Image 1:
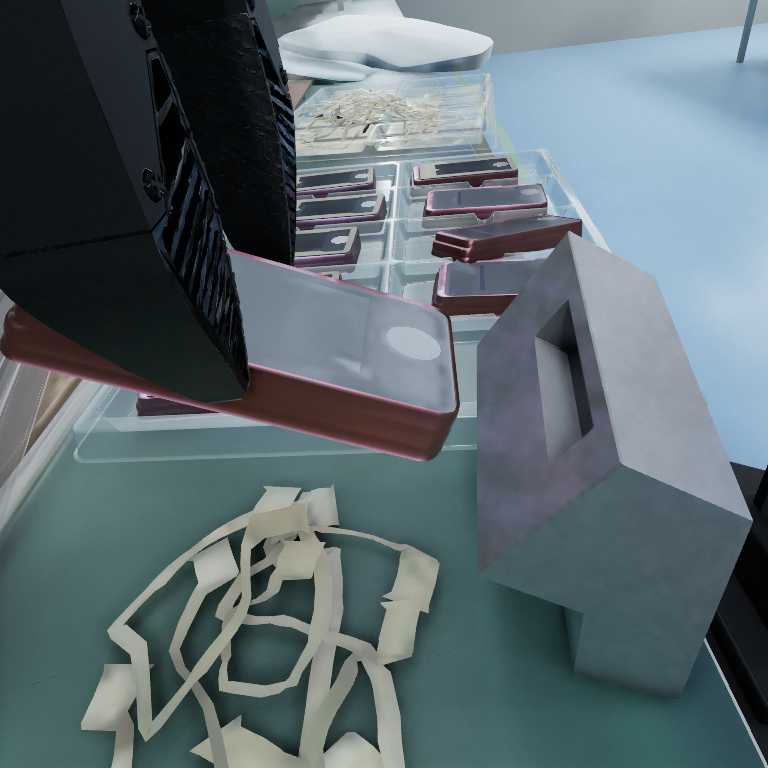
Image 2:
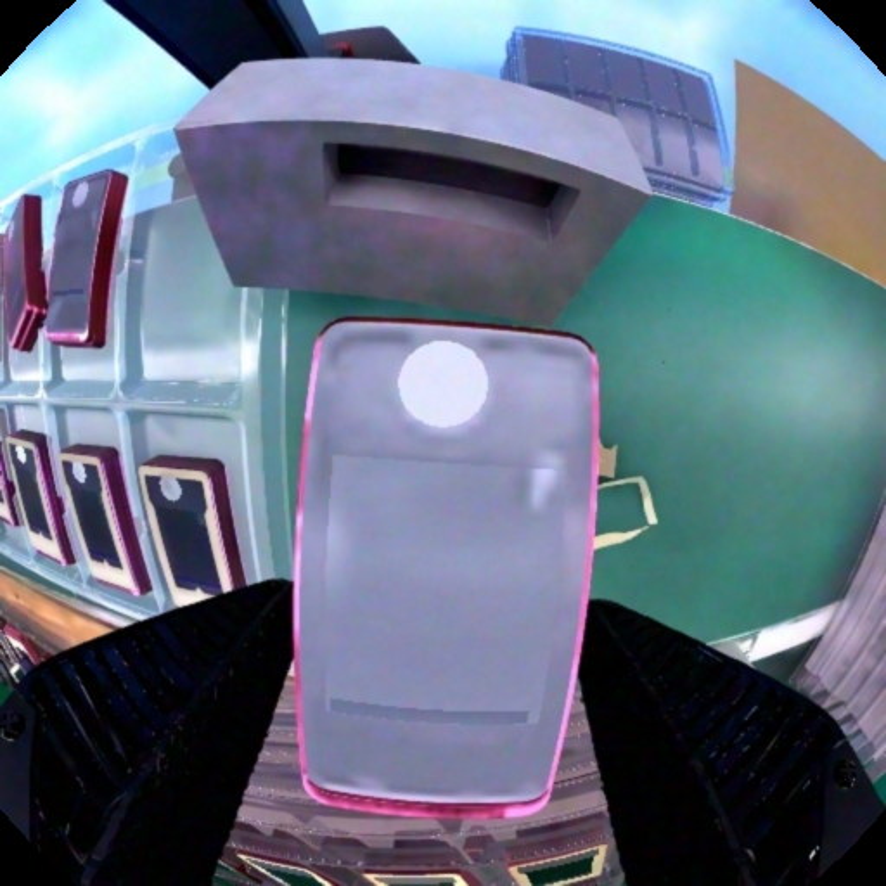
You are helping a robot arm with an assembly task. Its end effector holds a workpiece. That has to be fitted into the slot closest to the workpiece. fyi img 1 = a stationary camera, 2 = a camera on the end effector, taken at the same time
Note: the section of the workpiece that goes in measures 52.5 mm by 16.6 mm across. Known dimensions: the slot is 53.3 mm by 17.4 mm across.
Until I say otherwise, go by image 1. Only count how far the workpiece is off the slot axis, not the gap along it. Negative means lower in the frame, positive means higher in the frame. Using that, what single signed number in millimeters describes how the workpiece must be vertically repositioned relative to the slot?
+14.4 mm
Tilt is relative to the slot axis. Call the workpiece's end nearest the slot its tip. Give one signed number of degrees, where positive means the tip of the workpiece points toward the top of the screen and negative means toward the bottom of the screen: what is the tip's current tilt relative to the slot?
8.8
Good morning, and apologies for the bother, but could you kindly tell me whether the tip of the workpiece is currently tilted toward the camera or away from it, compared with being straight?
Toward
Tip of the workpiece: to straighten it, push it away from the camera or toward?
Away
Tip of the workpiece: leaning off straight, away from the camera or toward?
Toward
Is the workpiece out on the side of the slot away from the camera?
Yes
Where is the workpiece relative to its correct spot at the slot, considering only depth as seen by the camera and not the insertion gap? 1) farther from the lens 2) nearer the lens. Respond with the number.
1
